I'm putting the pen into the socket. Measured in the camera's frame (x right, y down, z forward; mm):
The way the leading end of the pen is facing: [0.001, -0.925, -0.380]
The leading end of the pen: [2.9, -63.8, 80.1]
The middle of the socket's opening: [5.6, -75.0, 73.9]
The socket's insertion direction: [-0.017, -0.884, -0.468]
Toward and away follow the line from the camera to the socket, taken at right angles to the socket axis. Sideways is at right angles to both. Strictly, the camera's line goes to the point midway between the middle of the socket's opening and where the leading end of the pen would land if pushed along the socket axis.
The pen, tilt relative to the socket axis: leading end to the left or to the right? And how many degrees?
1° right
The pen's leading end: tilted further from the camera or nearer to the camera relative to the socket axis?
Further
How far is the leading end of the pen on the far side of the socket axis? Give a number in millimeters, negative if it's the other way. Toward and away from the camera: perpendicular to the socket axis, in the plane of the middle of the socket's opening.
0.1
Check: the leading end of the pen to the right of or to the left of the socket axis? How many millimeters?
2.9 mm left
